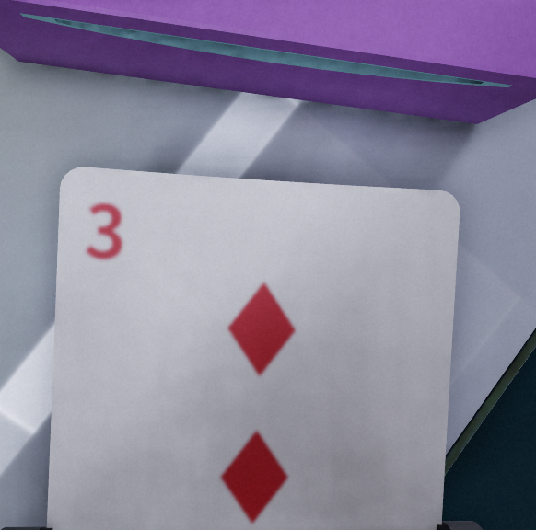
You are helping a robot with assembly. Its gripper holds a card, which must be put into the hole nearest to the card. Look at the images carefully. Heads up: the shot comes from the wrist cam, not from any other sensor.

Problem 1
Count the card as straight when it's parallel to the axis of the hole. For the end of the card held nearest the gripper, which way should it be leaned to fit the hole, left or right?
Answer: left

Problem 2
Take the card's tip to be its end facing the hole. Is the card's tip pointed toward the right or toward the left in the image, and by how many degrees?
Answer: Toward the left, 3°

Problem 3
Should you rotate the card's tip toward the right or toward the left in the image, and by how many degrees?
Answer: Toward the right, 3°

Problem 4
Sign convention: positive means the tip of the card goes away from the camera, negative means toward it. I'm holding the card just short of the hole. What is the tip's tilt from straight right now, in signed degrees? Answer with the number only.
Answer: 3
